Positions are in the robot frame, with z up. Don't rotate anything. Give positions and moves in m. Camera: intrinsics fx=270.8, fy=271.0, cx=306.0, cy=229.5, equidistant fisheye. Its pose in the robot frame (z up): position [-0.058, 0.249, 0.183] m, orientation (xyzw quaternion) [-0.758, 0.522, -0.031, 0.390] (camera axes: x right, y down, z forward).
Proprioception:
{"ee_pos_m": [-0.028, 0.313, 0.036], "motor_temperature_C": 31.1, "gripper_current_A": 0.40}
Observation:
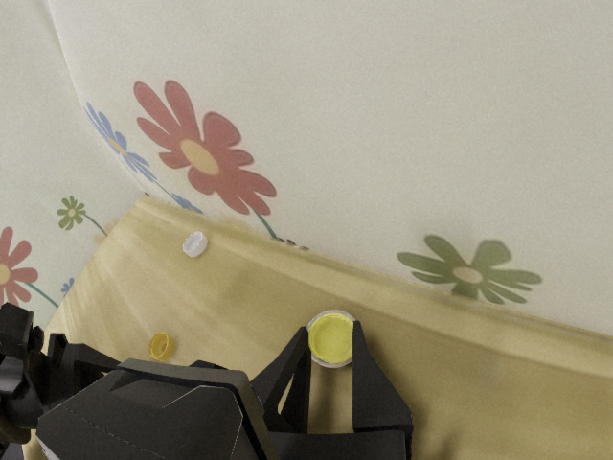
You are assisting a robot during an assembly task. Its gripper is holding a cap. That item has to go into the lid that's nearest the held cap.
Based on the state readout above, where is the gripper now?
[-0.028, 0.313, 0.036]

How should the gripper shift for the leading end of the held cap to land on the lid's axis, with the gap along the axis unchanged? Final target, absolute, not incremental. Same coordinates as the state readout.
[-0.025, 0.321, 0.036]

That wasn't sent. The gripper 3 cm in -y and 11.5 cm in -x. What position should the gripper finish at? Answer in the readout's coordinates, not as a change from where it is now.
[-0.143, 0.283, 0.036]
